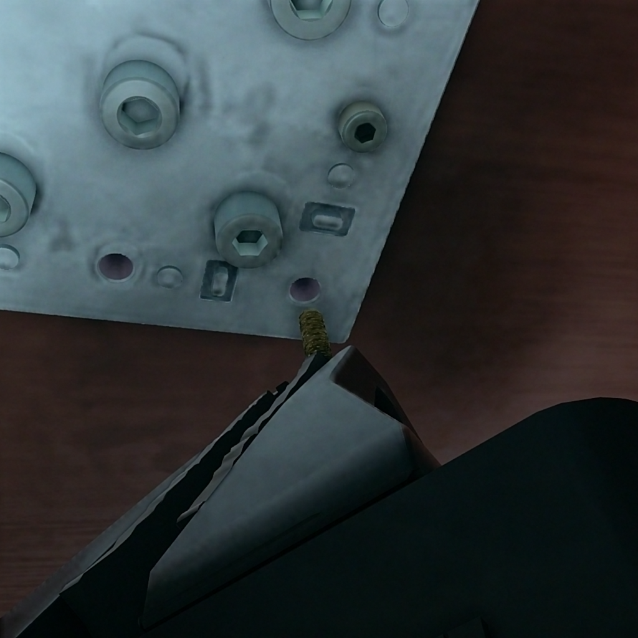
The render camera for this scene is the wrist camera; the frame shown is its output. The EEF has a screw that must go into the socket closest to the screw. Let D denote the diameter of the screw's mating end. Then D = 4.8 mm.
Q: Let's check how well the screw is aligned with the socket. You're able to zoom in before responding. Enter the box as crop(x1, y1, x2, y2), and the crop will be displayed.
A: crop(210, 210, 360, 360)
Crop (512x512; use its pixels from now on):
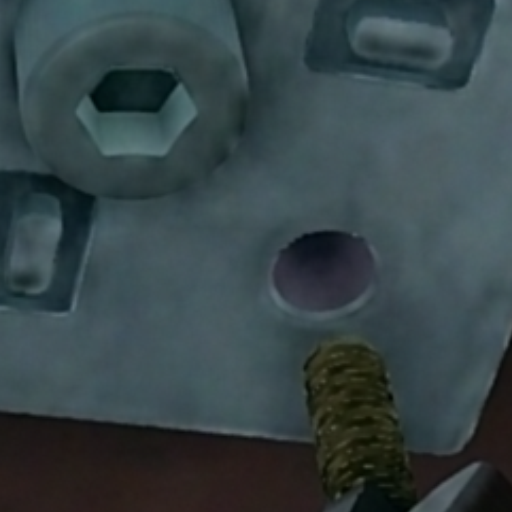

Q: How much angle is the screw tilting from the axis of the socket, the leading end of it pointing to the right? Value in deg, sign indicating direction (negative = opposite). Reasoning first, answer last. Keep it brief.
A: Leading end at (341, 358)
10 mm back along its center line: (367, 474)
If it were straight, that would be at (368, 476)
The difference has a component of 1.2 px to the left
At about 18.28 px/mm, that's 1.2 / 18.28 = 0.1 mm
Its rear end leans asin(0.1 / 10) = 1° that way, so its leading end points to the right
Answer: 1

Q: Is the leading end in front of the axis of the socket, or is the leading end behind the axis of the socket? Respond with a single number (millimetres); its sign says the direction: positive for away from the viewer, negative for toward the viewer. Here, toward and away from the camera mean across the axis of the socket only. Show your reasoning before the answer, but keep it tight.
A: Leading end at (341, 358), socket at (324, 274)
Gap along the axis ≈ 12.7 mm
Pushed straight in, it lands at (311, 226)
Its miss has a component of 49.9 px toward the viewer
Scale that way ≈ 12.57 px/mm
Offset = 49.9 / 12.57 = 4.0 mm
Answer: -4.0

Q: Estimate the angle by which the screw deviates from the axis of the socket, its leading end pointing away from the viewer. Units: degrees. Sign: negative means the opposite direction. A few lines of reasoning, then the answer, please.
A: Leading end at (341, 358)
10 mm back along its center line: (367, 474)
If it were straight, that would be at (368, 476)
The difference has a component of 2.1 px toward the viewer
At about 13.17 px/mm, that's 2.1 / 13.17 = 0.2 mm
Its rear end leans asin(0.2 / 10) = 1° that way, so its leading end points away from the viewer
Answer: 1
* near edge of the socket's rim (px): (315, 234)
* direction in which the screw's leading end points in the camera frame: [-0.15, -0.63, 0.76]
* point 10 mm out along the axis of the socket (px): (348, 377)
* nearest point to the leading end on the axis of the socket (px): (355, 407)
